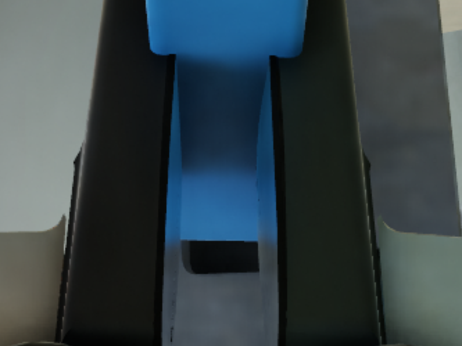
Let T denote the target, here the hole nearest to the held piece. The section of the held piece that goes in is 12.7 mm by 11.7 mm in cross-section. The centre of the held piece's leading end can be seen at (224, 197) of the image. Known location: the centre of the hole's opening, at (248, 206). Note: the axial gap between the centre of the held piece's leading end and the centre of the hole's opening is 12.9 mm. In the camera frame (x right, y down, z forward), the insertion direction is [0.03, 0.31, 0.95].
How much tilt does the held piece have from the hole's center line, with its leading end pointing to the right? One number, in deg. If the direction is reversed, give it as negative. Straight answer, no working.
-2

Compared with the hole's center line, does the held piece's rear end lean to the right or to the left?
Right

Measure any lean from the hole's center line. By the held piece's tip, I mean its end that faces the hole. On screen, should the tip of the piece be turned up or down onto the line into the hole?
up

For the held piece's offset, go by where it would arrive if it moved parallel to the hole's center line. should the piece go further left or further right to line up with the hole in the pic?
further right

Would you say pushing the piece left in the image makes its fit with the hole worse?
Yes

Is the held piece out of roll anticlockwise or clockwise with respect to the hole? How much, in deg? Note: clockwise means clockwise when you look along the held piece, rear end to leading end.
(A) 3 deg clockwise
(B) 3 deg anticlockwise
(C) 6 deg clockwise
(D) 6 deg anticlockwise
A

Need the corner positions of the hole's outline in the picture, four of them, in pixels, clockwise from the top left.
(179, 144), (312, 139), (320, 269), (182, 274)

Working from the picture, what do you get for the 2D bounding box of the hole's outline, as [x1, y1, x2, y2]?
[179, 139, 320, 274]

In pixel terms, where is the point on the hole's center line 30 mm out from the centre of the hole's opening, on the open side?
(248, 185)

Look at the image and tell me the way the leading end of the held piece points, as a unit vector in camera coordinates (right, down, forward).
[0.00, 0.60, 0.80]

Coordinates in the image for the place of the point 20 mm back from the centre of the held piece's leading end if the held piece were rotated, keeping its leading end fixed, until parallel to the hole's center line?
(221, 181)

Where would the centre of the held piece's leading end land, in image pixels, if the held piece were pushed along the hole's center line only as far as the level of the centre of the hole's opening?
(226, 204)
